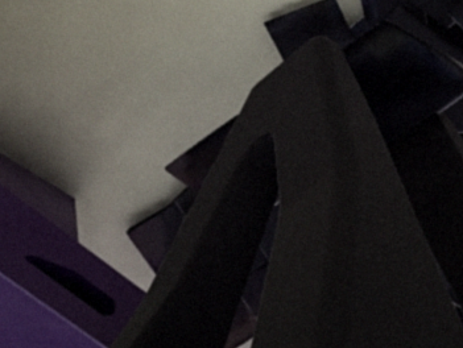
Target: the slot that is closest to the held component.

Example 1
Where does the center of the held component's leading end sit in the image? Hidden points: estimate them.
[204, 196]
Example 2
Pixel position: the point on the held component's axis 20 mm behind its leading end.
[293, 143]
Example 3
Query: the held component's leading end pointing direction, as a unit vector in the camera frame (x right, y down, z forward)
[-0.70, 0.44, 0.56]
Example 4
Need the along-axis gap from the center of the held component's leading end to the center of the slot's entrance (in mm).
31.0
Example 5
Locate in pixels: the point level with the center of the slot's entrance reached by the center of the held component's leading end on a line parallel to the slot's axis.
[84, 274]
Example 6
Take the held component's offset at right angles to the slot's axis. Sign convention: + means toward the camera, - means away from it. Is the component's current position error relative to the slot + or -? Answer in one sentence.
The error is -.
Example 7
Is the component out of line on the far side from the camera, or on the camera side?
On the far side from the camera, 2.9 mm.
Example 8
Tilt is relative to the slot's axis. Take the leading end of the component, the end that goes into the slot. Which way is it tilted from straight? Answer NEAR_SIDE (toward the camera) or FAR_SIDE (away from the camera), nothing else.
FAR_SIDE
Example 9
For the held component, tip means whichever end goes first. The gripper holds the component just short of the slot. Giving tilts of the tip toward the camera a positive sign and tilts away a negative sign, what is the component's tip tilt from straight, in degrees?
-3.4°
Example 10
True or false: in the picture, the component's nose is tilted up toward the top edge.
True
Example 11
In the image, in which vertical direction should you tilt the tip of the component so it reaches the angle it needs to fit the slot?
Down
